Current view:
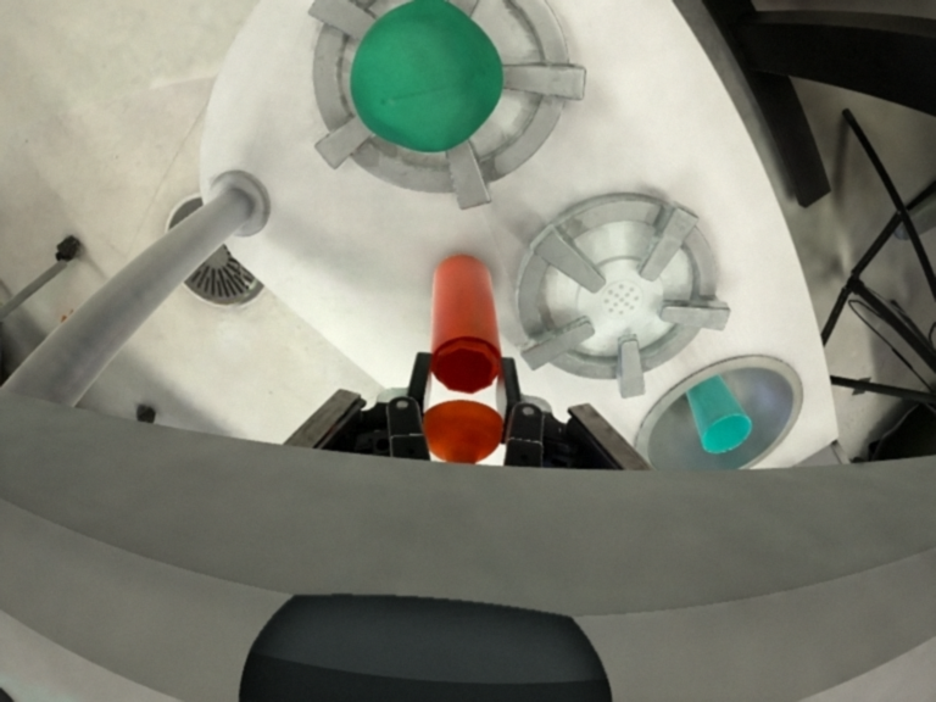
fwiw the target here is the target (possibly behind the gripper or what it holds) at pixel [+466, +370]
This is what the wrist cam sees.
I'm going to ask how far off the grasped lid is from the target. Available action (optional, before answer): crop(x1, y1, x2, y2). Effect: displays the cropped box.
crop(390, 320, 550, 480)
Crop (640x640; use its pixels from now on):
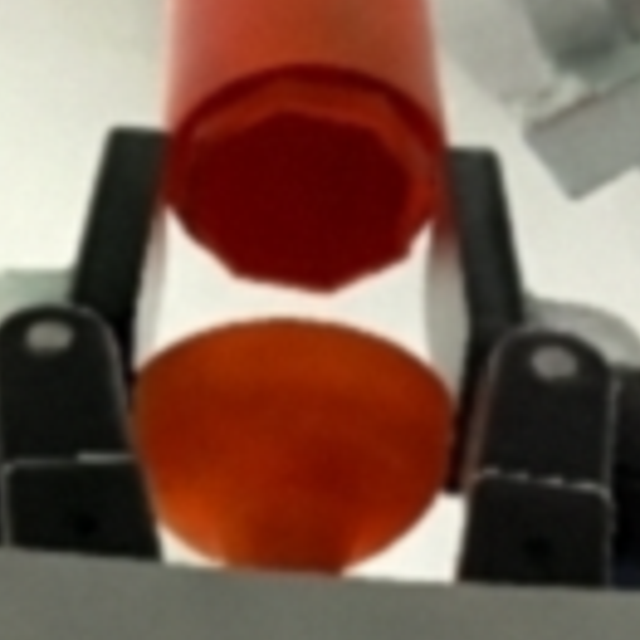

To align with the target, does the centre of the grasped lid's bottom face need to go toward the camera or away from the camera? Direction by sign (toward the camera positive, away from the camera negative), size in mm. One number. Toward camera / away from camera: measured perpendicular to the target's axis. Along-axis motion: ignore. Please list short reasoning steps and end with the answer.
Leading end at [288, 427], target at [304, 201]
Gap along the axis ≈ 32.8 mm
Pushed straight on, it lands at [300, 222]
Its miss has a component of 20.7 px away from the camera
Scale that way ≈ 6.59 px/mm
Offset = 20.7 / 6.59 = 3.1 mm
Answer: 3.1

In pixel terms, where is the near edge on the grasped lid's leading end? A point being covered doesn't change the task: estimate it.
[295, 312]

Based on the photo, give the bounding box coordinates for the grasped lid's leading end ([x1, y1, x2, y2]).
[119, 312, 459, 526]

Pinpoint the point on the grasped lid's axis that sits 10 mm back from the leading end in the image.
[284, 504]

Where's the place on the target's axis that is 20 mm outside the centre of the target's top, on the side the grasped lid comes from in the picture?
[297, 320]

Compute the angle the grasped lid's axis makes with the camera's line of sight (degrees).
51

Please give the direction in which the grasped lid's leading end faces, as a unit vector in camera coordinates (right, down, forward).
[0.03, -0.66, 0.75]

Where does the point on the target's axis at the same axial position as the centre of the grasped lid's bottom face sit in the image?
[292, 406]

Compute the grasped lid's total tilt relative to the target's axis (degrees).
4
